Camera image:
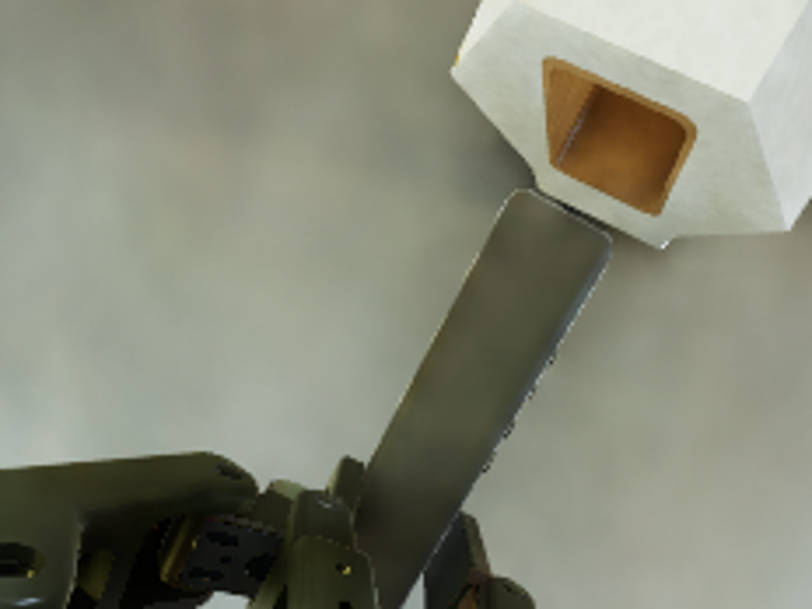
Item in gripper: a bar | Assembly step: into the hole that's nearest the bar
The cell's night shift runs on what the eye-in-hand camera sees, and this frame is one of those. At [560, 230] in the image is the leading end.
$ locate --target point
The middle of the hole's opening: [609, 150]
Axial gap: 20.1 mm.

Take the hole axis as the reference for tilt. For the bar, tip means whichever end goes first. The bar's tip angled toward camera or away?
toward
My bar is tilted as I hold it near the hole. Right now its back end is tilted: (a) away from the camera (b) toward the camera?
a
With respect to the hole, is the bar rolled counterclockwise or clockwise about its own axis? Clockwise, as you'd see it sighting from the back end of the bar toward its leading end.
Clockwise
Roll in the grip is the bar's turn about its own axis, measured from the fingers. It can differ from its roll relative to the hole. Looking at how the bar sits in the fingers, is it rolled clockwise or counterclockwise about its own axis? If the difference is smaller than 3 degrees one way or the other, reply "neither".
Counterclockwise
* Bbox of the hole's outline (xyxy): [548, 61, 691, 213]
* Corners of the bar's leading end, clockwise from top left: [519, 180], [620, 237], [590, 267], [516, 225]
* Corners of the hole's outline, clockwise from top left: [548, 61], [691, 126], [653, 213], [554, 165]
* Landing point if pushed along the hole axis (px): [605, 148]
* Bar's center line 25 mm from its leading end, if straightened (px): [508, 324]
